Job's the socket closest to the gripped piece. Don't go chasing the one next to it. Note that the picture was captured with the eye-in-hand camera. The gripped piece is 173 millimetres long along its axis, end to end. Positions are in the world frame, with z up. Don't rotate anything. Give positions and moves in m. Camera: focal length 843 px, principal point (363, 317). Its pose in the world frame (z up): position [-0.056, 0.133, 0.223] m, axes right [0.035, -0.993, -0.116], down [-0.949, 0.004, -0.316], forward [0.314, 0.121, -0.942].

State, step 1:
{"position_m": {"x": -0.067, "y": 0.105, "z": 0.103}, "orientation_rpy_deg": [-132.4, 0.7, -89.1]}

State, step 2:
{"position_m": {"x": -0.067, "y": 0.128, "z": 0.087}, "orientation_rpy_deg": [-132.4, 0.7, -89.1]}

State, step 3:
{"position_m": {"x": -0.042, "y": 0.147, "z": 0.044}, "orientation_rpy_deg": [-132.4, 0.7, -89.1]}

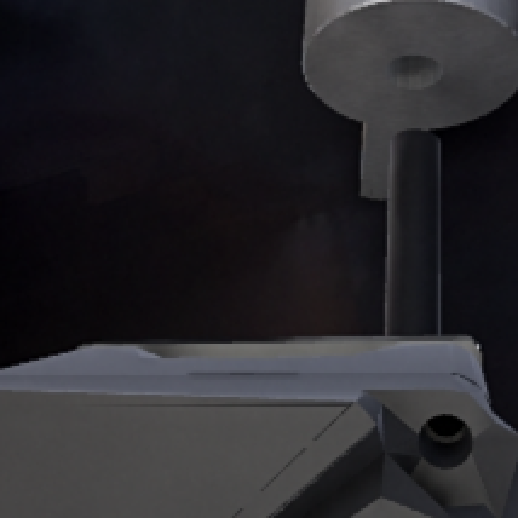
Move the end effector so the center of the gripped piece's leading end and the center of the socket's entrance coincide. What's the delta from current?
{"x": 0.020, "y": 0.001, "z": 0.000}
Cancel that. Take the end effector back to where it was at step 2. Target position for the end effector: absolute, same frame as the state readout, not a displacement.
{"x": -0.067, "y": 0.128, "z": 0.087}
